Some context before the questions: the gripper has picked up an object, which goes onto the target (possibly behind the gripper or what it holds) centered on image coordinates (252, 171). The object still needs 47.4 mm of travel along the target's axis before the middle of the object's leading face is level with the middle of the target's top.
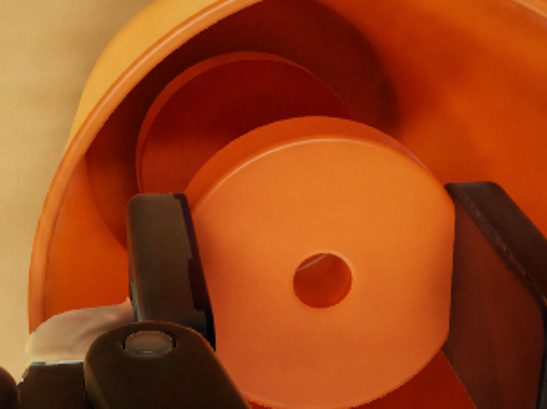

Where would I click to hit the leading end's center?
(306, 252)
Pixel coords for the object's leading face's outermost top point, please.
(314, 113)
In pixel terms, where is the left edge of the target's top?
(139, 173)
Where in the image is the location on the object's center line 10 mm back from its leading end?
(321, 280)
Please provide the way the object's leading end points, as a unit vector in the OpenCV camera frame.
[-0.04, -0.32, 0.95]
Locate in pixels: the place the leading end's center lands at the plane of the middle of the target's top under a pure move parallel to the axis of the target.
(243, 165)
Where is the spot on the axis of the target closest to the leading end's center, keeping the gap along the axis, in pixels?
(317, 259)
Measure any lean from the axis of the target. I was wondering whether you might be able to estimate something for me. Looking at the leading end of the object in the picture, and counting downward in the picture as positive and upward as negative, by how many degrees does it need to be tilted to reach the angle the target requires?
+2.9°
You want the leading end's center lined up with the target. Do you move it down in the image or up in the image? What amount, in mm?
1.0 mm down
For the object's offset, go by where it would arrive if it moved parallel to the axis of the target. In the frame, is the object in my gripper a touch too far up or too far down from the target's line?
up
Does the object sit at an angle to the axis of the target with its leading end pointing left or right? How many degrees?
1.9° right
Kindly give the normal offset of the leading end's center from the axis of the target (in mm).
1.8
